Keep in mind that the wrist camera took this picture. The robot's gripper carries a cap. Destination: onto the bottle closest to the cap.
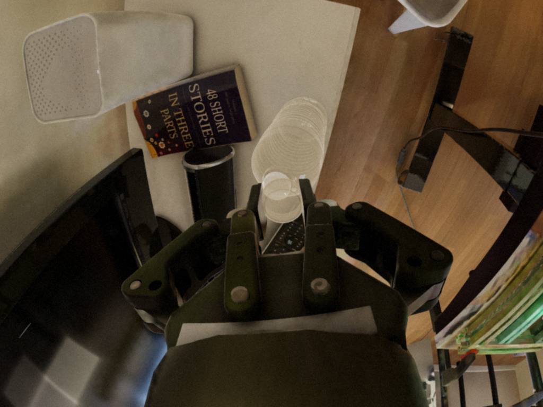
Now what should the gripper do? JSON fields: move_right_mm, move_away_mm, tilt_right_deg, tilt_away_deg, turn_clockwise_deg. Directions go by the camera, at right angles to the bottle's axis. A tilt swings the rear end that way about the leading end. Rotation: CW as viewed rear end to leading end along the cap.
{"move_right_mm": -6.9, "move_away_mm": 11.0, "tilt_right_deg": -9, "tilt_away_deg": 10, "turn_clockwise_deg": 0}
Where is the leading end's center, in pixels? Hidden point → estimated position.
[282, 197]
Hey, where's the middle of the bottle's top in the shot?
[275, 188]
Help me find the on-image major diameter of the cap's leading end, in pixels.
42
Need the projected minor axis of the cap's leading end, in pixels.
37
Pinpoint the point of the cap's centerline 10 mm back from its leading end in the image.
[282, 204]
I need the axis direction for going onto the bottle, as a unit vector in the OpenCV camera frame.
[0.23, -0.57, 0.79]
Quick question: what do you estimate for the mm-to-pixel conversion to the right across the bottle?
1.3
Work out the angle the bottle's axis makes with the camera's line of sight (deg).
34
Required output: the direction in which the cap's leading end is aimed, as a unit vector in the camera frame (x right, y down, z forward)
[0.03, -0.49, 0.87]
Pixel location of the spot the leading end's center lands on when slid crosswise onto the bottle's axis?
[268, 205]
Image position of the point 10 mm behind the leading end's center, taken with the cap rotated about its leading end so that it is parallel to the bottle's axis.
[279, 206]
